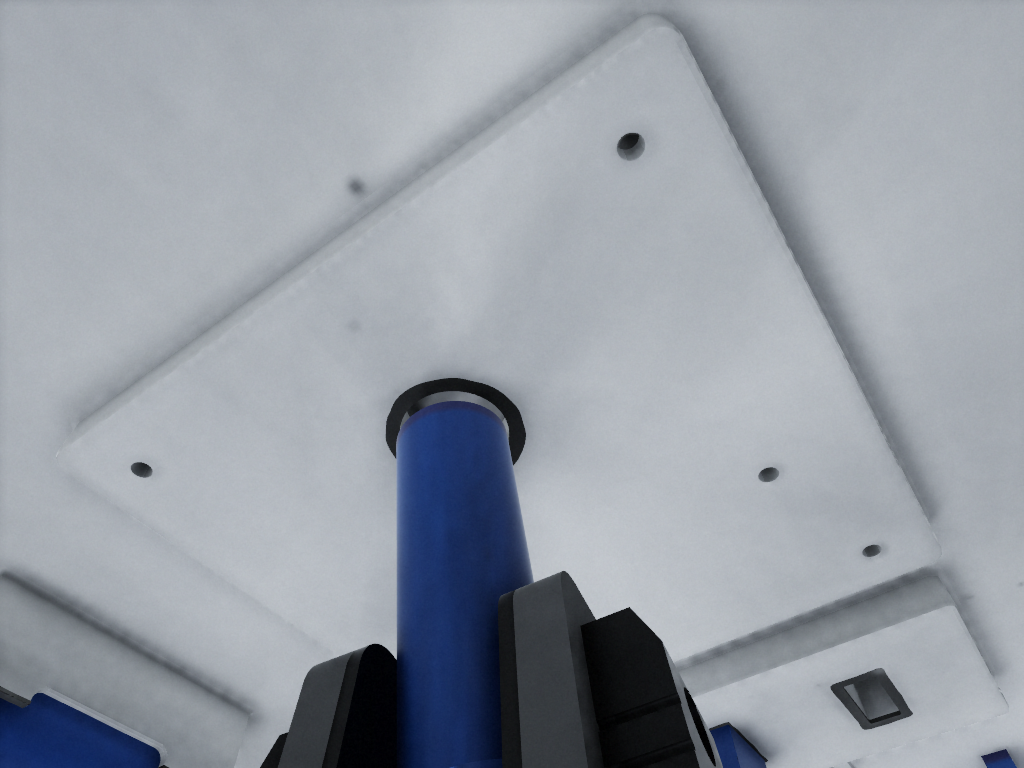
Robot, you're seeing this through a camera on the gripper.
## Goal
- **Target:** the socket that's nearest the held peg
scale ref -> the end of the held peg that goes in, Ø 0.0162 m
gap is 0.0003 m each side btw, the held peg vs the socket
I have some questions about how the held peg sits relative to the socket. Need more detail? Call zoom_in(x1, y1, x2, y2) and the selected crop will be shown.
zoom_in(180, 188, 760, 768)
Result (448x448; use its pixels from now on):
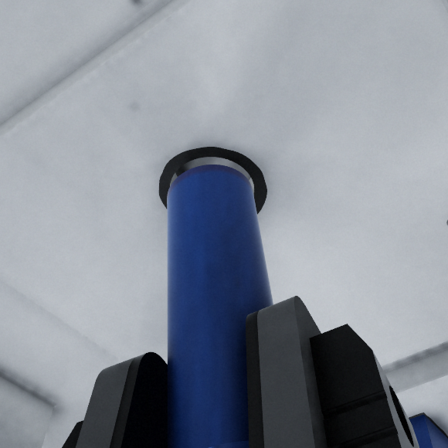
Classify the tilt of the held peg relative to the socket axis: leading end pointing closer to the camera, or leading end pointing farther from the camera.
Closer
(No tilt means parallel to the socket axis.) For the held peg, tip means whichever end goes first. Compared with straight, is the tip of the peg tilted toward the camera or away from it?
The tip is tilted 2° toward the camera.
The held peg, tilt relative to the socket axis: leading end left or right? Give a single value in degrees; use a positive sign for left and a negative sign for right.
7
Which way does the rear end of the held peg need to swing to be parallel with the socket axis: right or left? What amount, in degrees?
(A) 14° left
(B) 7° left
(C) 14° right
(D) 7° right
B
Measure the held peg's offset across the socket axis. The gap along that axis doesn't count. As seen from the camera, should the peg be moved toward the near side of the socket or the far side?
far
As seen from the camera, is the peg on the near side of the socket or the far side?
near
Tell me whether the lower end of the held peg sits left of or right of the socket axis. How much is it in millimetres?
0.3 mm left
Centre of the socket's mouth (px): x=212, y=190
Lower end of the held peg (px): x=210, y=195
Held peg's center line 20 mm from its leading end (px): x=218, y=279
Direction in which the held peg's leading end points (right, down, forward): [-0.13, -0.62, 0.78]
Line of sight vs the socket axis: 40°
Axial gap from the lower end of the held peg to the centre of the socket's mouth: 6.4 mm
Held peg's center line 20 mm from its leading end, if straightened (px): x=204, y=277
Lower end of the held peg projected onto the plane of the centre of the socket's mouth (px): x=211, y=174
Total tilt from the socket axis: 7°
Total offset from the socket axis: 4.2 mm
